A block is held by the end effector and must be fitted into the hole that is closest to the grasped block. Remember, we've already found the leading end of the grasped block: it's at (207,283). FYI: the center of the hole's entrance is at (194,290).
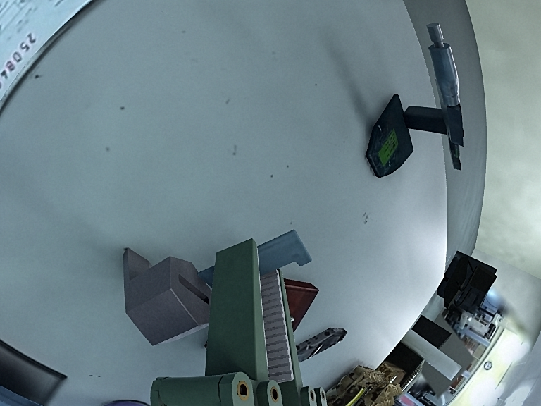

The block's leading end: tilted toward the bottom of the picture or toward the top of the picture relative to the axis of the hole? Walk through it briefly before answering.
Leading end at (207,283)
50 mm back along its center line: (280,255)
If it were straight, that would be at (276,244)
The difference has a component of 11.2 px toward the bottom of the picture
At about 1.7 px/mm, that's 11.2 / 1.7 = 6.6 mm
Its rear end leans asin(6.6 / 50) = 8° that way, so its leading end points toward the top of the picture
Final answer: Up

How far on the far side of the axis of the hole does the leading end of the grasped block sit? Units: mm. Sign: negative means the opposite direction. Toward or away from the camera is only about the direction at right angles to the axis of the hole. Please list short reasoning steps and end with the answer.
Leading end at (207,283), hole at (194,290)
Gap along the axis ≈ 1.3 mm
Pushed straight in, it lands at (205,284)
Its miss has a component of 12.6 px further from the camera
Scale that way ≈ 0.67 px/mm
Offset = 12.6 / 0.67 = 18.8 mm
Final answer: 18.8

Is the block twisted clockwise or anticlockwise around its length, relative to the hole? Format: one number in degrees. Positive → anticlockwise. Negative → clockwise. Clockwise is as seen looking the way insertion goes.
-2

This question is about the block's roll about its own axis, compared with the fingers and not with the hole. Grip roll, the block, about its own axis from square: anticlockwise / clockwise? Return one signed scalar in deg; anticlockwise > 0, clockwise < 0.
-4

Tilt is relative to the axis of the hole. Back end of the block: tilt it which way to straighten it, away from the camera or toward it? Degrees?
Away from the camera, 7°
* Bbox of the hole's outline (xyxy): [178, 273, 209, 305]
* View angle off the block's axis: 61 deg
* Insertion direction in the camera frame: [-0.86, 0.51, 0.00]
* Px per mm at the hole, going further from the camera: 0.7
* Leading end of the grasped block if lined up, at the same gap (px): (196,289)
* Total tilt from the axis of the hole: 11 deg
